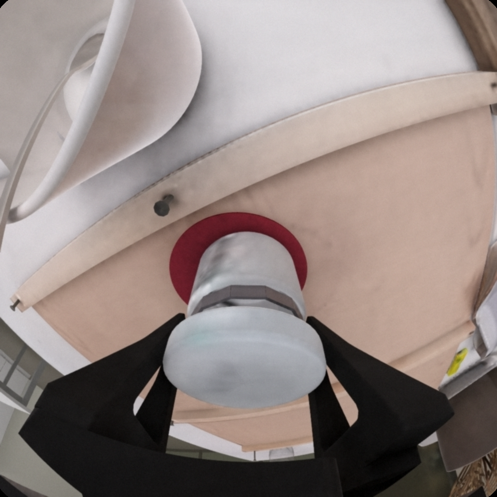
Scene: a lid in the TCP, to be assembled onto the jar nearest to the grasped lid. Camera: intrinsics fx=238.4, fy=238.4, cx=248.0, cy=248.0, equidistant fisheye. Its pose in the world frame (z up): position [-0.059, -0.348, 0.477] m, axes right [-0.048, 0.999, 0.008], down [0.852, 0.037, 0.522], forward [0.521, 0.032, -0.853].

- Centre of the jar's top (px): (246, 337)
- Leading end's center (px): (244, 359)
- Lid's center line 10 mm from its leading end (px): (244, 381)
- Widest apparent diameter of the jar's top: 116 px
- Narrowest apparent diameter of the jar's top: 70 px
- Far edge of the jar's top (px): (246, 366)
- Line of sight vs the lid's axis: 58°
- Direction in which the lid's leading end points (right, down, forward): [0.01, -0.52, 0.85]
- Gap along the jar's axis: 17 mm
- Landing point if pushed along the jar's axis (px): (244, 326)
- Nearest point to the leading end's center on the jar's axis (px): (247, 369)
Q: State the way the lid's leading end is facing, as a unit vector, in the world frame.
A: [0.00, 0.02, -1.00]
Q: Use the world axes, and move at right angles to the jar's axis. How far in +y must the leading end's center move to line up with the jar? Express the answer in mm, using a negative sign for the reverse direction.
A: 1
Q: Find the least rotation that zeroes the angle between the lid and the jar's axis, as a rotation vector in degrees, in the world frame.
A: [-1, 0, 0]
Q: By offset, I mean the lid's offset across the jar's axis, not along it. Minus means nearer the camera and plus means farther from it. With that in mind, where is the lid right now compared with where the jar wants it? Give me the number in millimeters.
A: -8 mm
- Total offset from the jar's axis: 8 mm
